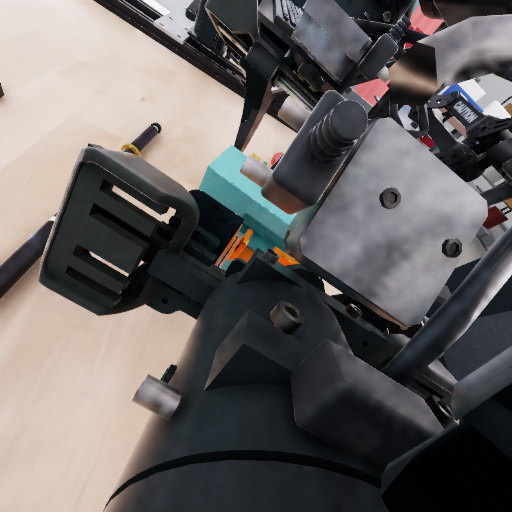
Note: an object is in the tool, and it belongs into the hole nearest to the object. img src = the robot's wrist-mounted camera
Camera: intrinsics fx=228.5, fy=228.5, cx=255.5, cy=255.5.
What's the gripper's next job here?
Shift the object 5.9 mm left and 7.5 mm closer to the camera. Then slide it straight in.

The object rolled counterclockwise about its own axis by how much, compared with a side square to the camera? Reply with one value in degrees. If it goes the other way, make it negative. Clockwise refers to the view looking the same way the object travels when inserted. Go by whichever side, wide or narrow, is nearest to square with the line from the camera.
-16
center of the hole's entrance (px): (265, 242)
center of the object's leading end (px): (268, 253)
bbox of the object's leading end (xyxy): [236, 228, 300, 272]
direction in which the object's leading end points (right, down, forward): [0.32, -0.67, 0.67]
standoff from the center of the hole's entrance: 3.0 mm
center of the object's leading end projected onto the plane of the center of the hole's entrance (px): (269, 251)
